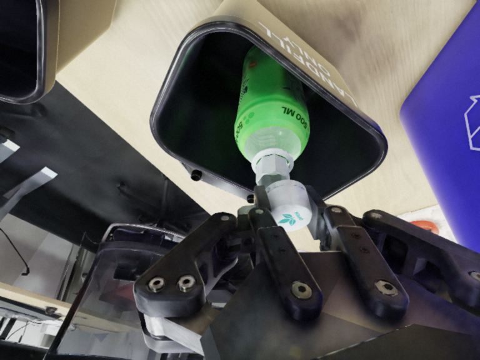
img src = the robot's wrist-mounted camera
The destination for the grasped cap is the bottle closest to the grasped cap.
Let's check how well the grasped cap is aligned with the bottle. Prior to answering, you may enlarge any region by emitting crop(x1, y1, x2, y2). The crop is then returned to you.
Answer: crop(240, 150, 340, 250)
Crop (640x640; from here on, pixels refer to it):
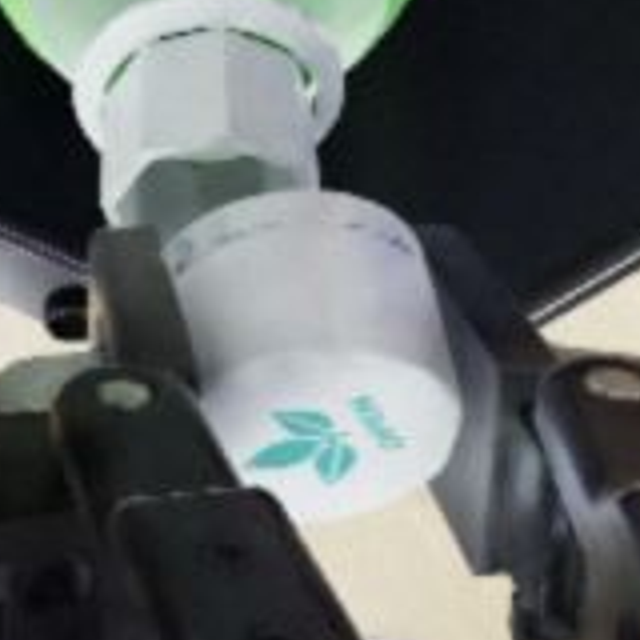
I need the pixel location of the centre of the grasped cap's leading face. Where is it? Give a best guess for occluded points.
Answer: (282, 284)
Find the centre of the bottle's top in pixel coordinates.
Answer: (211, 212)
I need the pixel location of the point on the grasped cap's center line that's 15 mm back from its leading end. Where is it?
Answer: (304, 397)
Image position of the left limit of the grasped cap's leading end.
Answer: (143, 299)
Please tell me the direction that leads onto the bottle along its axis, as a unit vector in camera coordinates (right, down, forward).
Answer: [0.07, -0.73, 0.67]
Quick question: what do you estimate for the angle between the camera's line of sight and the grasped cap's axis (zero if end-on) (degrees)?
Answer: 50
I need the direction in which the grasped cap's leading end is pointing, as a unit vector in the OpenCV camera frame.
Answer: [-0.02, -0.71, 0.70]
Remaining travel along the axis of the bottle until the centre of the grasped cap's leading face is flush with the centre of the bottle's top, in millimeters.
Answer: 9.1 mm
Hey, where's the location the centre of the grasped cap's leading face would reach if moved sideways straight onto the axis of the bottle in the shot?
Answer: (213, 276)
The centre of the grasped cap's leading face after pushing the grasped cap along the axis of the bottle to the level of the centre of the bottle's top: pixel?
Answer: (277, 220)
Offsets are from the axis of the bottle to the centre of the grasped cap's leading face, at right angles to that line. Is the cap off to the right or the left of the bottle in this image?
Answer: The right
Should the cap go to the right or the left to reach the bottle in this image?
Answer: The left
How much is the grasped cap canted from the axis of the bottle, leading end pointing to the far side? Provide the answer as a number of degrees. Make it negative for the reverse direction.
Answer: +1
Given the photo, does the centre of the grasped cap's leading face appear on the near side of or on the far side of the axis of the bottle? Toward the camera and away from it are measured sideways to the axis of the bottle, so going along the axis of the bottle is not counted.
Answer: Far side
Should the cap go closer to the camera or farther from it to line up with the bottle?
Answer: Closer
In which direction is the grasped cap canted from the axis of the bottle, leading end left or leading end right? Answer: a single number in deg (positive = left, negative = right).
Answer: +5
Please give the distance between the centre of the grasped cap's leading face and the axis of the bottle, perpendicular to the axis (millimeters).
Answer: 7.5
